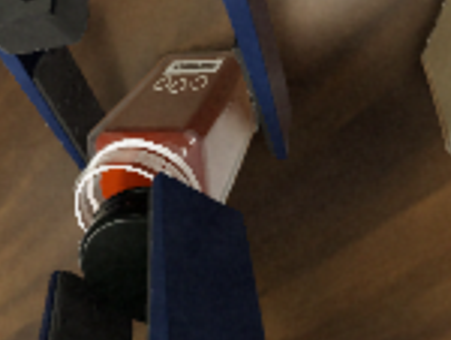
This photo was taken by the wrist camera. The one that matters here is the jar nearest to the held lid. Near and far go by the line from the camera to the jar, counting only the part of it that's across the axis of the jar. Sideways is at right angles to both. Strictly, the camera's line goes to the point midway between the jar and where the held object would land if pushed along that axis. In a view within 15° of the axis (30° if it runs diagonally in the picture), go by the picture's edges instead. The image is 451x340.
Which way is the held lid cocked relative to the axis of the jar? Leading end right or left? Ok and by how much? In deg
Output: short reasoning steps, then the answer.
Leading end at (160, 246)
10 mm back along its center line: (150, 268)
If it were straight, that would be at (148, 267)
The difference has a component of 2.0 px right
At about 3.7 px/mm, that's 2.0 / 3.7 = 0.5 mm
Its tail end leans asin(0.5 / 10) = 3° that way, so its leading end points left
So: left, 3°

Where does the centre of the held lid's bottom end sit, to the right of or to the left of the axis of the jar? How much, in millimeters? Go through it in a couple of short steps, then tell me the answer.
Leading end at (160, 246), jar at (127, 216)
Gap along the axis ≈ 8.0 mm
Pushed straight on, it lands at (169, 231)
Its miss has a component of 43.1 px right
Scale that way ≈ 3.39 px/mm
Offset = 43.1 / 3.39 = 12.7 mm
So: right, 12.7 mm

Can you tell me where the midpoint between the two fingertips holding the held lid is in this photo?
(141, 250)

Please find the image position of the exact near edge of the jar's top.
(152, 173)
